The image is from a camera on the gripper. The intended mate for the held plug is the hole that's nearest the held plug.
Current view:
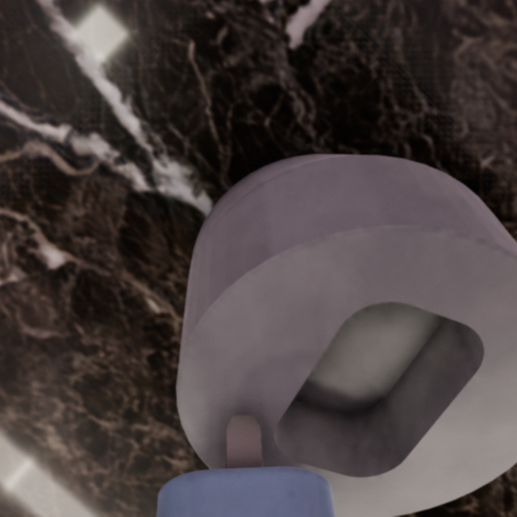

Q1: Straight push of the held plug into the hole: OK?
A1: No. Tilt the held plug's rear end 13° closer to the camera, pivoting on its leading end. Roll it 25° clockwise, as seen from its rear end. Move the held plug 26.0 mm right and 1.3 mm closer to the camera. Then push it straight in.
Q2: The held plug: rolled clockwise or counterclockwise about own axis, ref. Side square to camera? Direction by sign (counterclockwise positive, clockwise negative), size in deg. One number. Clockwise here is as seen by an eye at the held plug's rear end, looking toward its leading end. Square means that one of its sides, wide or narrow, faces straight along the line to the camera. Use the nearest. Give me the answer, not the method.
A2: 0
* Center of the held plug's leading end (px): [243, 433]
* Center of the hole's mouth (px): [375, 398]
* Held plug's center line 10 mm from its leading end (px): [245, 486]
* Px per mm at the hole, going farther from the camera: 3.7
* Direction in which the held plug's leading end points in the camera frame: [-0.04, -0.66, 0.75]
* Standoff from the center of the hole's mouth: 3.3 mm
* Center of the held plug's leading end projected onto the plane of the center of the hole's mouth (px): [243, 420]
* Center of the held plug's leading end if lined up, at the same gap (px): [378, 411]
